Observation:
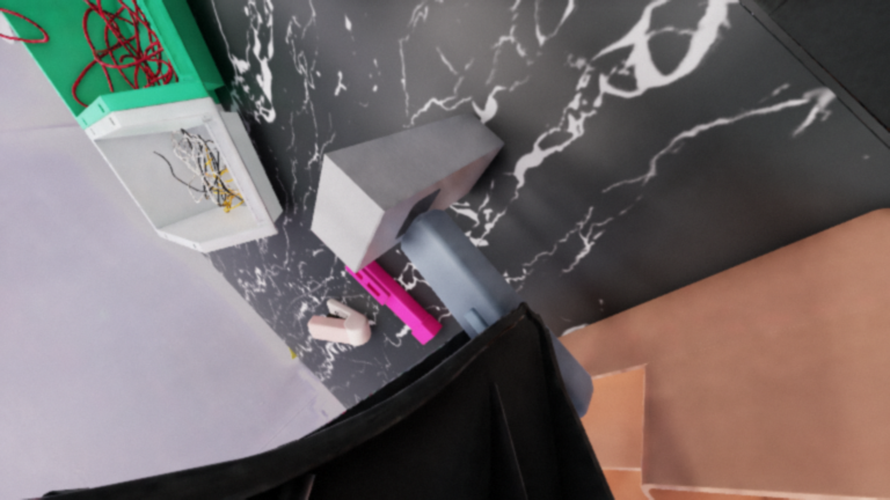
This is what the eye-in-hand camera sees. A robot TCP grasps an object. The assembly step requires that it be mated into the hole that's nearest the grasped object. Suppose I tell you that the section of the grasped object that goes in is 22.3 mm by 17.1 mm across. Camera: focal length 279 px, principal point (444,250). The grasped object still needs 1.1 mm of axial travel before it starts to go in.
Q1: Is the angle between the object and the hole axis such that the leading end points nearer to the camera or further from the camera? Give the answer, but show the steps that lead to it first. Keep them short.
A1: If it were straight, the object would be seen about 78° from end-on
It's seen about 72° from end-on
Its tail end leans 78 - 72 = 6° nearer to the camera, so its leading end points further from the camera
Answer: further

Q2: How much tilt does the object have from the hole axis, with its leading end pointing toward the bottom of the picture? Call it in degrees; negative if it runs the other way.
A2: -6

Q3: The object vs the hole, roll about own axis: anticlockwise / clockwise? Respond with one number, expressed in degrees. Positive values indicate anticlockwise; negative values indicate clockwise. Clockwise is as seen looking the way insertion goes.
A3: -4

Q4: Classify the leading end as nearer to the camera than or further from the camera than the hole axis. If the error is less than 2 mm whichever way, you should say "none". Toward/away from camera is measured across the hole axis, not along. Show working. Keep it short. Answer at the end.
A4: Leading end at (418,224), hole at (417,214)
Gap along the axis ≈ 1.1 mm
Pushed straight in, it lands at (416,222)
Its miss has a component of 5.2 px further from the camera
Scale that way ≈ 0.52 px/mm
Offset = 5.2 / 0.52 = 10.0 mm
Answer: further

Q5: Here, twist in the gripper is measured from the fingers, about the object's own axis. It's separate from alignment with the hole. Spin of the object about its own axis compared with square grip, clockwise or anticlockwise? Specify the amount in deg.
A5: clockwise, 2°

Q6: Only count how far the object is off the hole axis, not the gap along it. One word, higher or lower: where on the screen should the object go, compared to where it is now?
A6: higher

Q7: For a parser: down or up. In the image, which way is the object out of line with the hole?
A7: down

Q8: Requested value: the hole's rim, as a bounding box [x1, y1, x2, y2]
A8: [392, 186, 443, 241]

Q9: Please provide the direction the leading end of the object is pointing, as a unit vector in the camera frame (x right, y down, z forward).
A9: [-0.63, -0.75, 0.18]

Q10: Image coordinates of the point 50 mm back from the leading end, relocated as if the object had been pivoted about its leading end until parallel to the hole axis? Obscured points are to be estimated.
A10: (501,304)

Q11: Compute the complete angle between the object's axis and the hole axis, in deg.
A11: 9°
